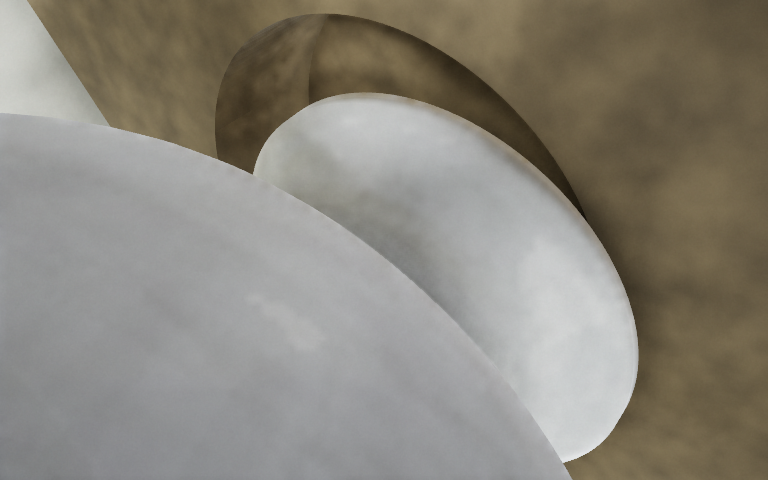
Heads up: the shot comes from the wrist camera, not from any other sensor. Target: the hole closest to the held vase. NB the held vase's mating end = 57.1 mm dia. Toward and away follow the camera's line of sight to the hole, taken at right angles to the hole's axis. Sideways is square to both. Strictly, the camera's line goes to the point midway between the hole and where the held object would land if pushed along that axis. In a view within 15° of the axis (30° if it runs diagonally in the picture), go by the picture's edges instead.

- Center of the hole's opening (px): (380, 245)
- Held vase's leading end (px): (423, 293)
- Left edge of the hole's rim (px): (219, 85)
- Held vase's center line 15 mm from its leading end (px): (337, 389)
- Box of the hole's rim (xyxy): [215, 14, 604, 418]
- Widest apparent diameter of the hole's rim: 477 px
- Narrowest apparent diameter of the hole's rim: 296 px
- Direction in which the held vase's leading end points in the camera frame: [0.57, -0.55, 0.61]
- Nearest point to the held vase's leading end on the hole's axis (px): (334, 288)
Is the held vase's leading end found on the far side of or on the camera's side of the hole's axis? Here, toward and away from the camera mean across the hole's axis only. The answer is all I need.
Camera's side
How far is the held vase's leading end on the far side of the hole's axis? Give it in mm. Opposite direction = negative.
-12.0
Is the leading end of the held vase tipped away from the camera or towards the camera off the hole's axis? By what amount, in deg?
0 degrees
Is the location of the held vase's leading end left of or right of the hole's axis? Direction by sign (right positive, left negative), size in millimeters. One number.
7.6
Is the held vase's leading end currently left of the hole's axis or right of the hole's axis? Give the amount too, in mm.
7.6 mm right
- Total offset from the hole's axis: 14.2 mm
